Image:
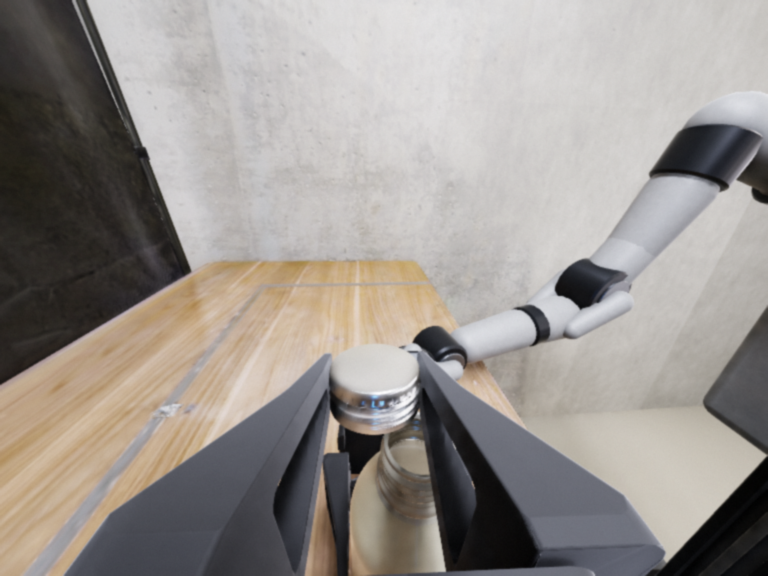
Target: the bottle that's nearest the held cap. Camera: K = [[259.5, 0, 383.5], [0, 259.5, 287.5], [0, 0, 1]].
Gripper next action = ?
Swing the held cap's tail end 8 degrees to the near side, pivoting on its leading end. Shift the held cap 2.08 cm right. Then slide it straight on.
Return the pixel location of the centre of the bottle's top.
(419, 440)
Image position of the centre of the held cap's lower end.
(374, 398)
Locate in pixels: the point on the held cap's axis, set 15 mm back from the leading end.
(374, 368)
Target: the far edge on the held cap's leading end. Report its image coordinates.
(380, 372)
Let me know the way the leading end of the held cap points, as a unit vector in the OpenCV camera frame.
[-0.01, 0.96, 0.27]
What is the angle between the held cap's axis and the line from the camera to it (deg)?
51 degrees
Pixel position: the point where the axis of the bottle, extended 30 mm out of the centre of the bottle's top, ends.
(424, 391)
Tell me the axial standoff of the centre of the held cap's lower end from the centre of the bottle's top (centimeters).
2.24 cm
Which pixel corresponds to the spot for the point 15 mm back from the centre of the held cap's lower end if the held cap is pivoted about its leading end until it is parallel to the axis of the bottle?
(375, 371)
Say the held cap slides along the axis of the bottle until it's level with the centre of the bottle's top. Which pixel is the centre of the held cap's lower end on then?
(374, 434)
